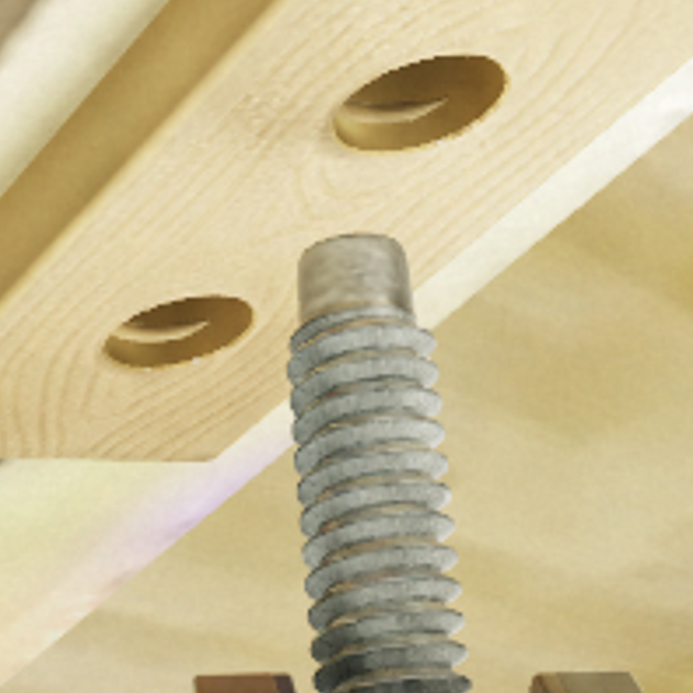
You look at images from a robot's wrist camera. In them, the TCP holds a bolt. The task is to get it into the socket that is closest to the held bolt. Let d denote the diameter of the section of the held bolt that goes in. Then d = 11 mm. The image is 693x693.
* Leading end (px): (350, 252)
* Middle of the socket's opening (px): (420, 107)
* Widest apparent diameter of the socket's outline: 180 px
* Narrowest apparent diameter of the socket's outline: 84 px
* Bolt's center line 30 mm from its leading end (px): (386, 627)
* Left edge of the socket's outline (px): (334, 135)
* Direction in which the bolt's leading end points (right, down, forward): [-0.05, -0.96, 0.28]
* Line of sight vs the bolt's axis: 65 degrees
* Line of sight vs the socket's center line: 62 degrees
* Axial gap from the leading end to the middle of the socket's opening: 10 mm
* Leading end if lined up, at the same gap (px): (453, 215)
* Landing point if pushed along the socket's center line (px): (320, 144)
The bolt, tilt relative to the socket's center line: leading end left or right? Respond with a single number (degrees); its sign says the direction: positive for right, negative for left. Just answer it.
+9
